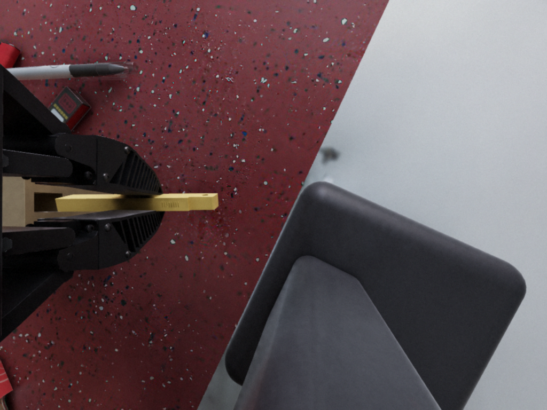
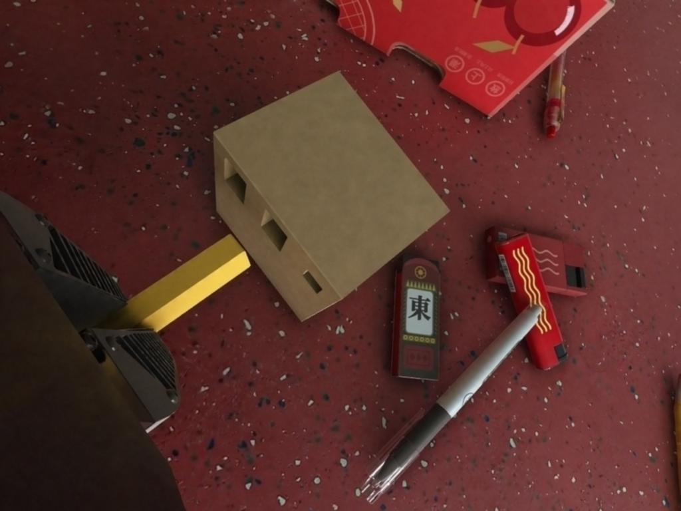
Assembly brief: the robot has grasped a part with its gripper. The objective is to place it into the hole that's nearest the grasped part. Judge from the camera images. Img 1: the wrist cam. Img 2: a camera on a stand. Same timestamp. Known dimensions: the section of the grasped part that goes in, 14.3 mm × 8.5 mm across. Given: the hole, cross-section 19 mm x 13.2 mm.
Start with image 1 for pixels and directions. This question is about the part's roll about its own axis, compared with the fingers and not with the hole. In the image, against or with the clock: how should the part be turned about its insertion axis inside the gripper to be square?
with the clock

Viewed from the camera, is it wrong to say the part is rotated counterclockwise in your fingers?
No

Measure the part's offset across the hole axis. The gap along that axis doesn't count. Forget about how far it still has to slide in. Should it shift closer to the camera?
No

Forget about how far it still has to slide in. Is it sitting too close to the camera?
Yes

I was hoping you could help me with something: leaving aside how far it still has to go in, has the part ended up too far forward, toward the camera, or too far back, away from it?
forward

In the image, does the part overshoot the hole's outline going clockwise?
No.

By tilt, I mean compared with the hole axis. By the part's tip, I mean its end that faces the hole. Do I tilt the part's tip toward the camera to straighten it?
No.
